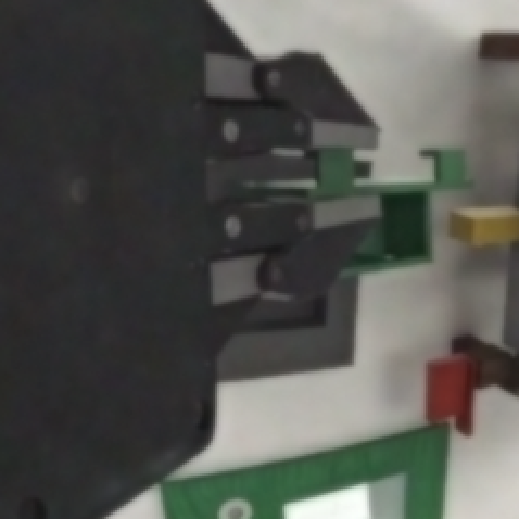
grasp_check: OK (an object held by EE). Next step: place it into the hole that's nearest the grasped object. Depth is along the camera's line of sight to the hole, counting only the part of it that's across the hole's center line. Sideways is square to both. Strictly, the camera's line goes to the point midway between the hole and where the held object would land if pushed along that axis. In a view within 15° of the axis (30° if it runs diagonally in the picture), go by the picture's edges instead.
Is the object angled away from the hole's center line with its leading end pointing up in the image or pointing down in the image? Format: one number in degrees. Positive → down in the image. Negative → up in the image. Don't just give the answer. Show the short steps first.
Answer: Leading end at (315, 223)
50 mm back along its center line: (395, 233)
If it were straight, that would be at (386, 259)
The difference has a component of 26.7 px up in the image
At about 3.24 px/mm, that's 26.7 / 3.24 = 8.2 mm
Its tail end leans asin(8.2 / 50) = 9° that way, so its leading end points down in the image
=> 9
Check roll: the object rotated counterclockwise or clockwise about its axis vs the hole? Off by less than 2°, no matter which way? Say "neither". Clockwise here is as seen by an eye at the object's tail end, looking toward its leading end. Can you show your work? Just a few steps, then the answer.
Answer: Across its leading end, its midline runs from (314, 181) to (318, 264)
Matched to the hole, that would run from (317, 181) to (315, 264)
So it's rolled about 5° counterclockwise
=> Counterclockwise
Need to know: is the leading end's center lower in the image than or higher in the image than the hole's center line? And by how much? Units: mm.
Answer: 34.6 mm higher
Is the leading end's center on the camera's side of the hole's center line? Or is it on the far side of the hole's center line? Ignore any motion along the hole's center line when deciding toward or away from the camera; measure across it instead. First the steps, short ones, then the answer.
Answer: Leading end at (315, 223), hole at (249, 287)
Gap along the axis ≈ 11.7 mm
Pushed straight in, it lands at (303, 216)
Its miss has a component of 6.6 px away from the camera
Scale that way ≈ 2.33 px/mm
Offset = 6.6 / 2.33 = 2.8 mm
=> Far side
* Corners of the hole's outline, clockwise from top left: (162, 239), (332, 240), (326, 326), (162, 339)
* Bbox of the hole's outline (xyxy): [162, 239, 332, 339]
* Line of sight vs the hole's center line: 27°
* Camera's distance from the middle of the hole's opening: 23.8 cm
